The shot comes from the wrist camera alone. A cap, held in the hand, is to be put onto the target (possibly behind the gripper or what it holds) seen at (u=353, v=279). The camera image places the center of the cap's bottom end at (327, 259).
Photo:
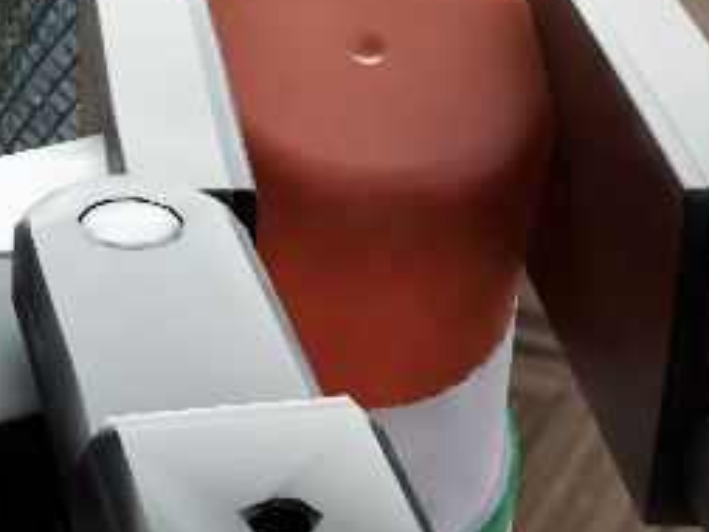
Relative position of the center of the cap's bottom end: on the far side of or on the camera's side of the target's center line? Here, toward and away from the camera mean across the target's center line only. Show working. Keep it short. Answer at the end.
Bottom at (327, 259), target at (353, 279)
Gap along the axis ≈ 5.2 mm
Pushed straight on, it lands at (325, 306)
Its miss has a component of 28.0 px towards the camera
Scale that way ≈ 10.8 px/mm
Offset = 28.0 / 10.8 = 2.6 mm
Answer: camera's side
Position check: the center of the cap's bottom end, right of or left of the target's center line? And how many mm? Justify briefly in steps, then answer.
Bottom at (327, 259), target at (353, 279)
Gap along the axis ≈ 5.2 mm
Pushed straight on, it lands at (325, 306)
Its miss has a component of 26.4 px left
Scale that way ≈ 14.1 px/mm
Offset = 26.4 / 14.1 = 1.9 mm
Answer: left, 1.9 mm
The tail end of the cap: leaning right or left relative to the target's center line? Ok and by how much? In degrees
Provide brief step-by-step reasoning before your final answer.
Bottom at (327, 259)
20 mm back along its center line: (364, 63)
If it were straight, that would be at (333, 58)
The difference has a component of 30.4 px right
At about 15.67 px/mm, that's 30.4 / 15.67 = 1.9 mm
Its tail end leans asin(1.9 / 20) = 5° that way, so its bottom points left
Answer: right, 5 deg
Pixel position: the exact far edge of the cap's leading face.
(333, 121)
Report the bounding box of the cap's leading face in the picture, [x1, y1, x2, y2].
[140, 120, 514, 413]
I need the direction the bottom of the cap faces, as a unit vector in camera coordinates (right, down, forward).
[-0.01, 0.70, 0.71]
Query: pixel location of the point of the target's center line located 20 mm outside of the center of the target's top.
(361, 86)
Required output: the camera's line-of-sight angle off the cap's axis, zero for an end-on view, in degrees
40 deg
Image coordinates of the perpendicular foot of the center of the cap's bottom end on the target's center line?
(355, 232)
